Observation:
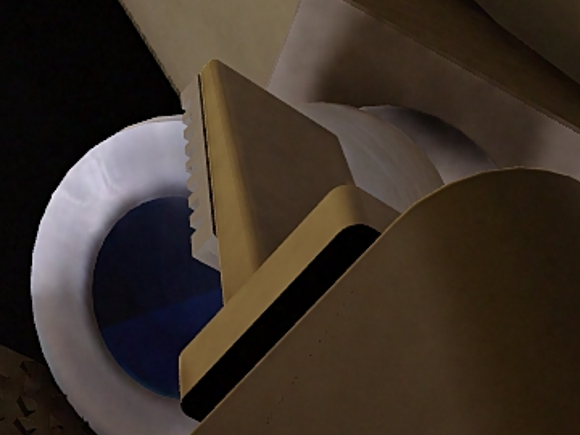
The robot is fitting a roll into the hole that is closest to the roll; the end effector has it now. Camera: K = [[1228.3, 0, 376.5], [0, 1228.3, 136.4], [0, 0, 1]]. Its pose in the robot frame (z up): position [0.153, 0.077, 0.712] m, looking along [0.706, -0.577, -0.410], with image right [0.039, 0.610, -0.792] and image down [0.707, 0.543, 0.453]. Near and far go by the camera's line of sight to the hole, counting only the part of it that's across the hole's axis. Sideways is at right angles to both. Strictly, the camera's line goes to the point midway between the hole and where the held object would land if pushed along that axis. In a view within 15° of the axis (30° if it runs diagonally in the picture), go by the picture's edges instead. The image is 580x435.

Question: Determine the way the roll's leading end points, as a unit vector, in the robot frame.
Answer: [0.63, -0.34, -0.70]
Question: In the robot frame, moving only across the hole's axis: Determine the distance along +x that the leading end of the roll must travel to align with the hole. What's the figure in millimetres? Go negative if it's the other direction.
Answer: 4.3
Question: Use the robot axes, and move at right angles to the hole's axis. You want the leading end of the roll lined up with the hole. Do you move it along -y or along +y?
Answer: +y
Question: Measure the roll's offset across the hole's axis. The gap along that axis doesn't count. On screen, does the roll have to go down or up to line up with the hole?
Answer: Down
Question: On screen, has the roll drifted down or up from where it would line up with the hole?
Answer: Up
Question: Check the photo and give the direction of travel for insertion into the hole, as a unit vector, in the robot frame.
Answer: [0.46, -0.38, -0.80]
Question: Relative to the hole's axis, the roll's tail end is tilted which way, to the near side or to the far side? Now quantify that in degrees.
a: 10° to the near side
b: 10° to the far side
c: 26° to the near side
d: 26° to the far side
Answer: a
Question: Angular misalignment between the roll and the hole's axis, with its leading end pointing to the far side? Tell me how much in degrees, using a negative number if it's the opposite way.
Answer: 10
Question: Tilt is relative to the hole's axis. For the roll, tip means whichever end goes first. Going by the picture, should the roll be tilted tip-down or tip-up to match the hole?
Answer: tip-up
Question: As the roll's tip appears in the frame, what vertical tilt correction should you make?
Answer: Tip tilted up
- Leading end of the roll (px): [322, 248]
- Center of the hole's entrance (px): [396, 237]
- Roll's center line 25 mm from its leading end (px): [263, 269]
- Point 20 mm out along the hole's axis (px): [354, 269]
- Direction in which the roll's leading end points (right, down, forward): [0.37, -0.06, 0.93]
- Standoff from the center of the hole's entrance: 25.9 mm
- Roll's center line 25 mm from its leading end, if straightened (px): [255, 294]
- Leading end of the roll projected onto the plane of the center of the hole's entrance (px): [379, 208]
